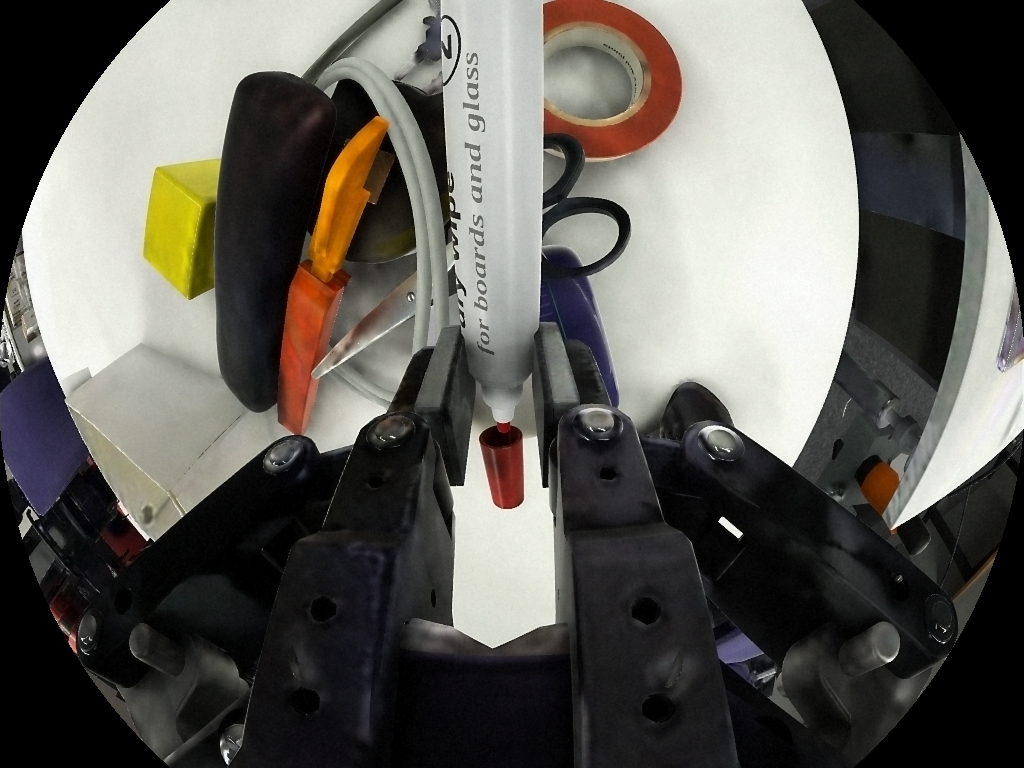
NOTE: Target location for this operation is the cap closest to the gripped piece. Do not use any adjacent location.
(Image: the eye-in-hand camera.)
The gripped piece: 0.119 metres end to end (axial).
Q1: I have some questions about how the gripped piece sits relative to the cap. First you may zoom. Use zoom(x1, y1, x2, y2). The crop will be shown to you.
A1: zoom(370, 270, 590, 490)
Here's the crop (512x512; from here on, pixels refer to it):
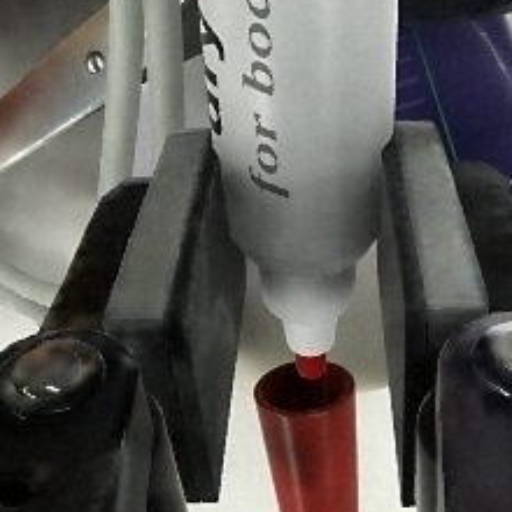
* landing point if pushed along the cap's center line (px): (316, 413)
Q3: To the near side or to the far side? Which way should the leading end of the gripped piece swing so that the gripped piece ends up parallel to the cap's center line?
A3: near side
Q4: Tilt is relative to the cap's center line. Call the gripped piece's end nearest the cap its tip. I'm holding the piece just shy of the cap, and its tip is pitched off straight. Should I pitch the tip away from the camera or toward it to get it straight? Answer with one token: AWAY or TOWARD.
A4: TOWARD
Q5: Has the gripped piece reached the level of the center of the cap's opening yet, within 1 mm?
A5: no
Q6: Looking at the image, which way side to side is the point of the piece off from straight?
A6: Left
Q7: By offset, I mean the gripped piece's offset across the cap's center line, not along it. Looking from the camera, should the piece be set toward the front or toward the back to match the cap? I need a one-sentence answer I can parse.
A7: It should be set toward the back.
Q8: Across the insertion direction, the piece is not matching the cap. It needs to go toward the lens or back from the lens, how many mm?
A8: Back from the lens, 7.4 mm.
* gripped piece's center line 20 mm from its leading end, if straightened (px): (296, 233)
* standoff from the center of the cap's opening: 6.7 mm
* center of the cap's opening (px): (304, 385)
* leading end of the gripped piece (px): (311, 372)
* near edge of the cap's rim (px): (307, 410)
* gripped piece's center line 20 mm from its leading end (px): (307, 255)
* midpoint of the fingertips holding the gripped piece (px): (307, 197)
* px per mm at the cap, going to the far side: 3.8
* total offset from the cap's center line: 7.5 mm
